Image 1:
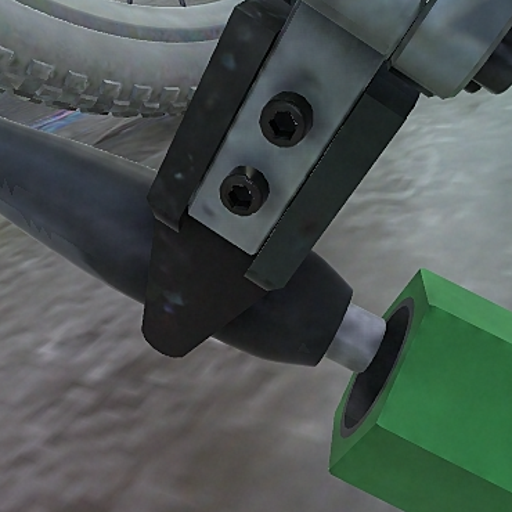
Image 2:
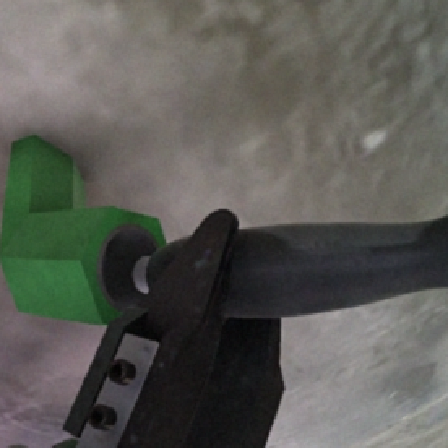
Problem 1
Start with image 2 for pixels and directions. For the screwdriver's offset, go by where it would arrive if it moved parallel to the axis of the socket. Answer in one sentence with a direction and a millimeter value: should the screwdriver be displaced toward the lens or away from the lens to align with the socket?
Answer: It should be displaced 3.6 mm toward the lens.
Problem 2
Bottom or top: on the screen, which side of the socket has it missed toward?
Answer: bottom
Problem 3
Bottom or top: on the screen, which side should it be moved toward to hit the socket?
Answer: top
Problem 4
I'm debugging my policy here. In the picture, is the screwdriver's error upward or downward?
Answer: Downward
